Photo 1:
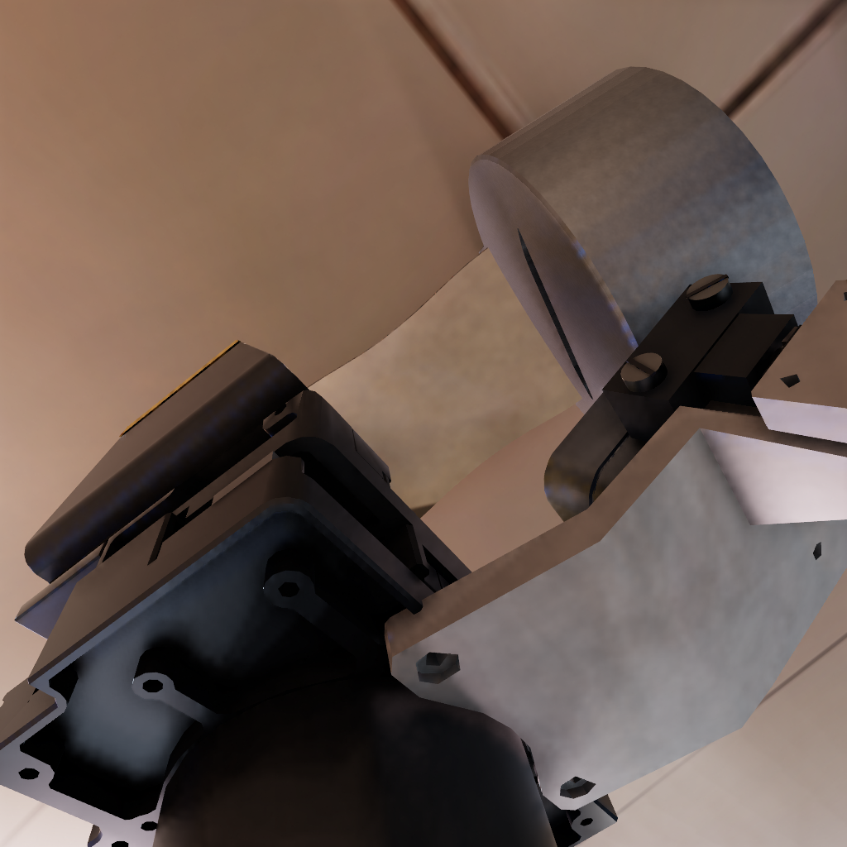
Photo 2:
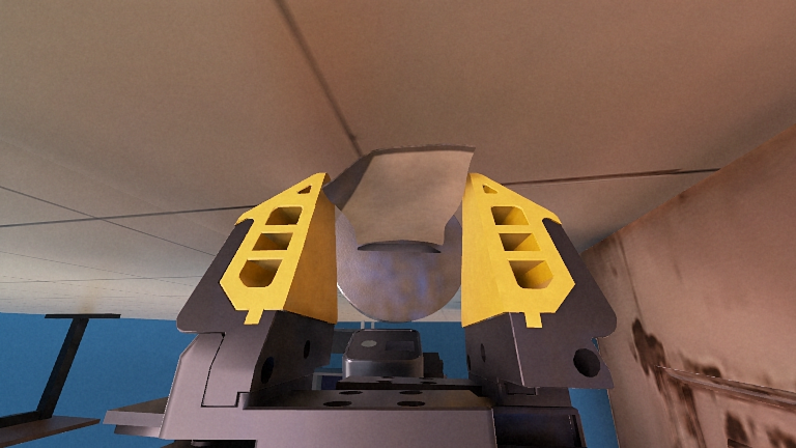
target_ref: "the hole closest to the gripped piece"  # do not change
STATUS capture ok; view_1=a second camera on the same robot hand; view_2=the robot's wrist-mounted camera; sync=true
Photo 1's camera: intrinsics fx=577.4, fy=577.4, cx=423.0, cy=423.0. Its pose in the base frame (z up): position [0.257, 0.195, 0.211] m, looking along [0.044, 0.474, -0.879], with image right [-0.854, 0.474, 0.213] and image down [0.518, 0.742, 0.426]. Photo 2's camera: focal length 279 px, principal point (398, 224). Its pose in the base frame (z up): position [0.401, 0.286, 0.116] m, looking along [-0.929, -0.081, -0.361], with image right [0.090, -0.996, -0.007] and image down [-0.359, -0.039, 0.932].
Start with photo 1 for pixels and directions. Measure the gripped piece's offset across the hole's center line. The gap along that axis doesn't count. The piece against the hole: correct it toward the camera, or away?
toward the camera

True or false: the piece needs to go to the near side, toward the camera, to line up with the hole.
True

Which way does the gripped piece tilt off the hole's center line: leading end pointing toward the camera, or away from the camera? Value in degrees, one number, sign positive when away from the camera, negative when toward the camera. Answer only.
-2

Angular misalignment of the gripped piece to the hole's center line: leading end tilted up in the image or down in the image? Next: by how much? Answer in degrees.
Up, 5 degrees

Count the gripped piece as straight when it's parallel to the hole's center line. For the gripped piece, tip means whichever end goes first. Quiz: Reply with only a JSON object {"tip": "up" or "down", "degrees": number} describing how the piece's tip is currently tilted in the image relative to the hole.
{"tip": "up", "degrees": 5}

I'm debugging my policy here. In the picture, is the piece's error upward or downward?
Upward

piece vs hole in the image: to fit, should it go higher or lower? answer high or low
low
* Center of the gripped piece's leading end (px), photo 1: (537, 325)
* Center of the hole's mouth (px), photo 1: (554, 318)
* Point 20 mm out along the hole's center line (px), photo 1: (494, 355)
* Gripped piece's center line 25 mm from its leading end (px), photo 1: (467, 377)
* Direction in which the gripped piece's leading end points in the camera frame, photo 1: [0.81, -0.59, -0.08]
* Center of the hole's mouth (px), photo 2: (399, 247)
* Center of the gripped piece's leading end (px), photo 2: (400, 242)
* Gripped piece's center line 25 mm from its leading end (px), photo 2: (400, 230)
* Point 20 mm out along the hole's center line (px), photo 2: (402, 238)
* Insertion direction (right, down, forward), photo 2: [-0.09, 0.36, 0.93]
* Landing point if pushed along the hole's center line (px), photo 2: (399, 244)
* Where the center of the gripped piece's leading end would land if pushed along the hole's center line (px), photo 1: (551, 317)
